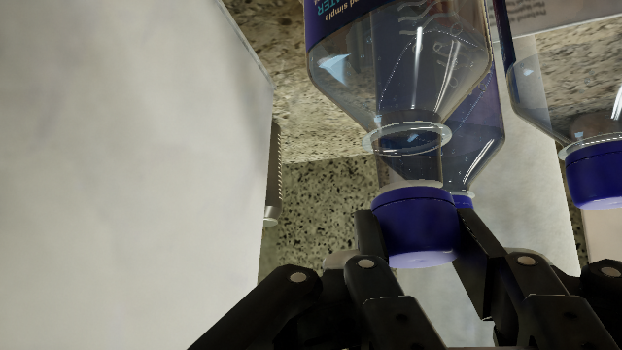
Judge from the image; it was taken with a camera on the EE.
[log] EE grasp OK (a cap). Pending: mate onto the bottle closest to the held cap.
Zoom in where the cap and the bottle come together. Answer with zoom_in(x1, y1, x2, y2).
zoom_in(350, 140, 500, 290)
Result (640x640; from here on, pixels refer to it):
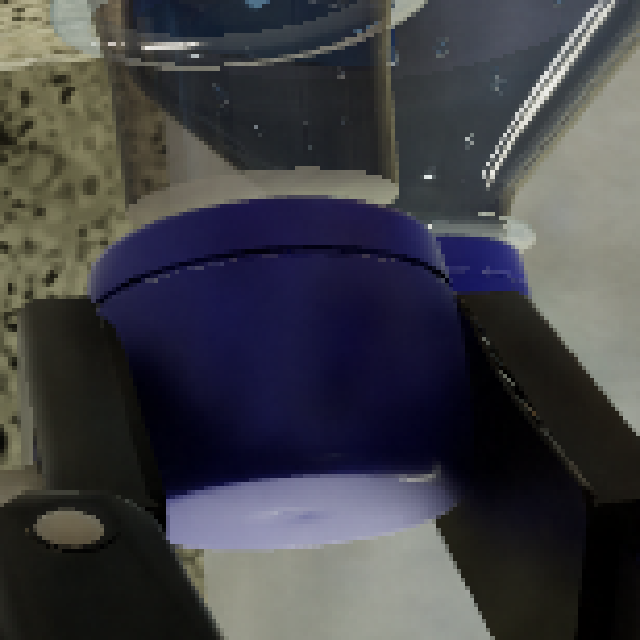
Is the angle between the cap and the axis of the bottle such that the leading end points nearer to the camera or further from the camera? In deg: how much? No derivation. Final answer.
further, 7.5 deg
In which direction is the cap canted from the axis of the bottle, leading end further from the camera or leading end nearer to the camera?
further
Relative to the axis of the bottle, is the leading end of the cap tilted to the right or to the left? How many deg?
left, 1.0 deg
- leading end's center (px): [259, 259]
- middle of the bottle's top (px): [260, 206]
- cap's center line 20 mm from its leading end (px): [287, 492]
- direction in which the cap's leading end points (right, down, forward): [-0.02, -0.91, 0.41]
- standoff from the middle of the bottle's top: 4.7 mm
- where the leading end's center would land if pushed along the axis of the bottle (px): [254, 205]
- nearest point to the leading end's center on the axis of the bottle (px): [266, 259]
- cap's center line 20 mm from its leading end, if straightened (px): [283, 498]
